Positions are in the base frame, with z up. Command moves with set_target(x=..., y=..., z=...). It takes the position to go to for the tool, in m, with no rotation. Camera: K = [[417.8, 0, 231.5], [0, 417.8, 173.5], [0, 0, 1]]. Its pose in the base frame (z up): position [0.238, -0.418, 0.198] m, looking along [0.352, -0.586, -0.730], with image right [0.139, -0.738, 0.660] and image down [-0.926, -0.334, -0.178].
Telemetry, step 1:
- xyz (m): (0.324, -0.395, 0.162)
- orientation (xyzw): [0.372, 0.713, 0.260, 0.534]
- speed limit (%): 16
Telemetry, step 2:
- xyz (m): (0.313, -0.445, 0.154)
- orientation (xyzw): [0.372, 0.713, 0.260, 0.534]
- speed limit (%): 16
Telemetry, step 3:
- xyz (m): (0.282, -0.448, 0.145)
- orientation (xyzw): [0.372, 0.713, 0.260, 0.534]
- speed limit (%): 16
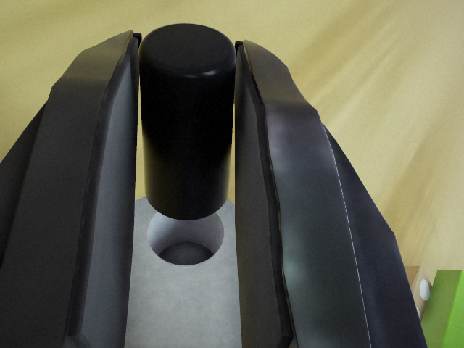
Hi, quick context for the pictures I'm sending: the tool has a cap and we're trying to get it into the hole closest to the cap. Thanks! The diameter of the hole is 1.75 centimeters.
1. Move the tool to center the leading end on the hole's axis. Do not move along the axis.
set_target(x=0.284, y=-0.448, z=0.144)

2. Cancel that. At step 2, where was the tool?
(0.313, -0.445, 0.154)

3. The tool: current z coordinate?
0.145 m
